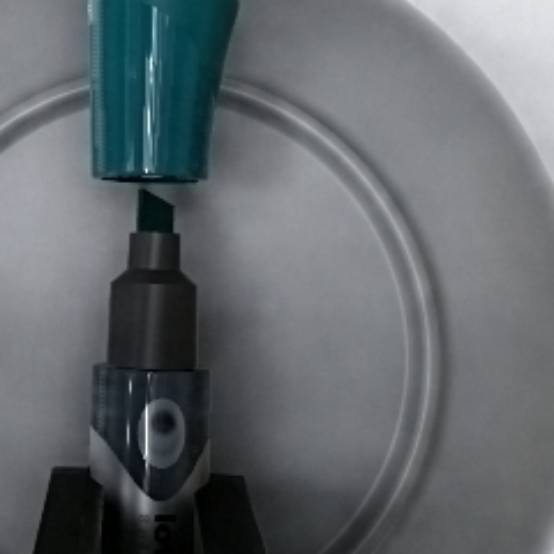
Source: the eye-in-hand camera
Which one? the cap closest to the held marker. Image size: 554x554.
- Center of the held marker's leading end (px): (150, 189)
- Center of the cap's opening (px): (149, 179)
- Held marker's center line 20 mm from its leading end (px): (146, 334)
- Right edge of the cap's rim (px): (199, 181)
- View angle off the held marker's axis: 84°
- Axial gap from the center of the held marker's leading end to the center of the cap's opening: 1 mm
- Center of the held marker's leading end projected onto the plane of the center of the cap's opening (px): (150, 181)
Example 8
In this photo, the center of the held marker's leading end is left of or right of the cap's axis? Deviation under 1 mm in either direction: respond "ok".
ok
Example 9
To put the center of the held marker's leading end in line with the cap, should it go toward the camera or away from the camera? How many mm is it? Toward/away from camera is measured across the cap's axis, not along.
Can't tell exactly from this view: somewhere between 7 mm toward and 14 mm away. I'd look again from closer, or from another side.
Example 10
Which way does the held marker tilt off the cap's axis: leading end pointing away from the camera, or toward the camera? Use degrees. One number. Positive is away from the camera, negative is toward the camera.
3
